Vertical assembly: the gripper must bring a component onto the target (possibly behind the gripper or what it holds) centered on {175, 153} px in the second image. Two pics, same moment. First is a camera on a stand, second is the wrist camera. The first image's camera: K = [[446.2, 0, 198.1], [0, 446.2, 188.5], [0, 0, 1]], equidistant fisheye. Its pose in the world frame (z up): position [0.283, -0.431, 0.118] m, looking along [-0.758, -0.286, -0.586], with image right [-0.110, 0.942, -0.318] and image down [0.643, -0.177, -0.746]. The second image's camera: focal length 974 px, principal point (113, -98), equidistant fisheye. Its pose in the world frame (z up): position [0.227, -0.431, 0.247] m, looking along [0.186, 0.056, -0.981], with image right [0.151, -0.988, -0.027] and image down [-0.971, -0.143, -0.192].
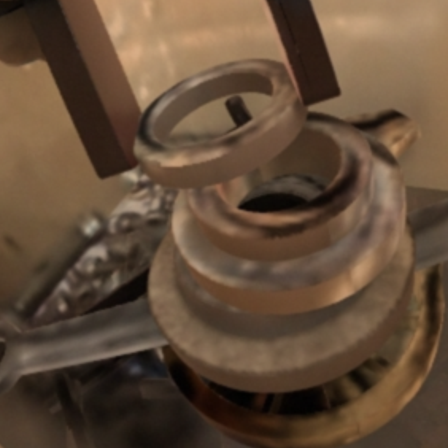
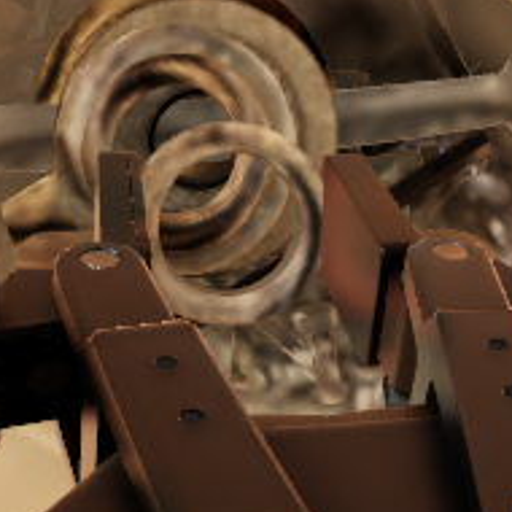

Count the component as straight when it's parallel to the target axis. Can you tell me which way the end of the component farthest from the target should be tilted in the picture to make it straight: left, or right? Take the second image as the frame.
Left
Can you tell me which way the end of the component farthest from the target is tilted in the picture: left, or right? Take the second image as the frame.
Right
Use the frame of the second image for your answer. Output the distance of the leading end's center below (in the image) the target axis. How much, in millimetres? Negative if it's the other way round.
12
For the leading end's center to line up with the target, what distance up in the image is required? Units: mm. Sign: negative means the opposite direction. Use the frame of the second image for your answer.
12
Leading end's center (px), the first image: (221, 127)
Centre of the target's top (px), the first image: (278, 161)
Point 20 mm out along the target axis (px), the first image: (249, 62)
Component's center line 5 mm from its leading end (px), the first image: (212, 107)
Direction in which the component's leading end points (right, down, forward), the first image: [0.38, 0.72, 0.58]
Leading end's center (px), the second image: (225, 221)
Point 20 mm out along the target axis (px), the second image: (179, 161)
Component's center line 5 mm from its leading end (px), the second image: (230, 225)
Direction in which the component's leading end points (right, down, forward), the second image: [-0.04, 0.20, 0.98]
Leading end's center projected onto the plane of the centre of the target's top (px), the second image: (224, 219)
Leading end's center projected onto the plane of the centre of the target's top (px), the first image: (225, 140)
